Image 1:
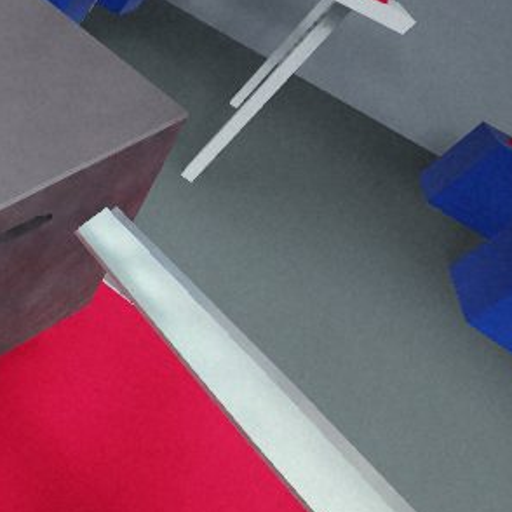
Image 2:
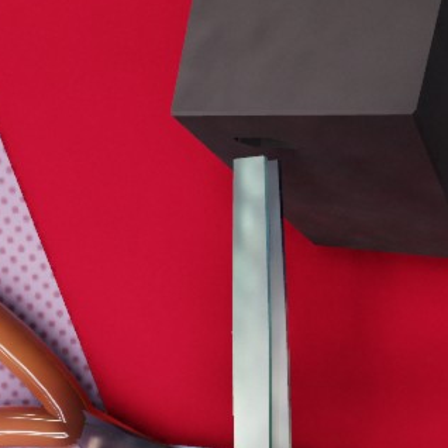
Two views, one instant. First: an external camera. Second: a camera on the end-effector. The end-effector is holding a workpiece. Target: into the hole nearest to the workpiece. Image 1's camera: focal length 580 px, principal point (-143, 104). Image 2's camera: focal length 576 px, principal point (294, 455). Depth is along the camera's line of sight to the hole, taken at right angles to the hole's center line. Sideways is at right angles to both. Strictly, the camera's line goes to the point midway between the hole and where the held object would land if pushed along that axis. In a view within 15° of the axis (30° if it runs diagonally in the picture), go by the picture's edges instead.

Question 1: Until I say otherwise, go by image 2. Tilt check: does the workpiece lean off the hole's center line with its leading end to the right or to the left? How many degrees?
14° left
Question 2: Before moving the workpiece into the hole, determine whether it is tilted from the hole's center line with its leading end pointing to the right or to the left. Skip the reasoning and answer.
left
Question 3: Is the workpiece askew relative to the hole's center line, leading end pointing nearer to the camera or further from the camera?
nearer
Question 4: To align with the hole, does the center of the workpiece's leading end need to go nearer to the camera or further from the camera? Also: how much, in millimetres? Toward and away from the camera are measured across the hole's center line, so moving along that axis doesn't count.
9 mm further
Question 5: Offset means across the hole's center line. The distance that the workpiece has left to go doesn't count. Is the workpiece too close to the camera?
Yes.
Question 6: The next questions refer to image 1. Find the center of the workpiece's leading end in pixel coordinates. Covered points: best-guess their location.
(93, 217)
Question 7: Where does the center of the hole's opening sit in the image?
(22, 229)
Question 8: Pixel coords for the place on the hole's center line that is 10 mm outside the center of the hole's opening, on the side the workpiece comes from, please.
(73, 292)
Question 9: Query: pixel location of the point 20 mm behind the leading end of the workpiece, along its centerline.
(233, 370)
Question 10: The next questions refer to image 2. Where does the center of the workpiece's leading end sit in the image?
(256, 157)
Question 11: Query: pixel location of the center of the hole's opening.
(265, 143)
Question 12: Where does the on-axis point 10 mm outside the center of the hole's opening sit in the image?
(251, 206)
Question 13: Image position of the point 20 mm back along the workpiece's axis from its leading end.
(259, 301)
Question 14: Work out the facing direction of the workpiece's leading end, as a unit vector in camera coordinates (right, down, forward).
[-0.01, -0.97, -0.24]
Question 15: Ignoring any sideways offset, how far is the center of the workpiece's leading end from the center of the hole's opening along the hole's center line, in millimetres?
6 mm
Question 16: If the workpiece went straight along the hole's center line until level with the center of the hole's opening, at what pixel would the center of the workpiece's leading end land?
(265, 115)
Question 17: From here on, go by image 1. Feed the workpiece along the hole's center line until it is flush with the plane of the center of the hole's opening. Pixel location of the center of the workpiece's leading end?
(59, 180)
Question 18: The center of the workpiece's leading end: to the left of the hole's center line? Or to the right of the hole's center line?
right
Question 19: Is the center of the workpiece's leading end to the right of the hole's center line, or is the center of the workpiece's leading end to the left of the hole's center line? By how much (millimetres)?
8 mm right
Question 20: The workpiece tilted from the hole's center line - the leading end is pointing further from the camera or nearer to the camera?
nearer
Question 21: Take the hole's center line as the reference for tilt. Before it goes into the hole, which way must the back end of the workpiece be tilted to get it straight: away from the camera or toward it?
The back end must be tilted 16° toward the camera.
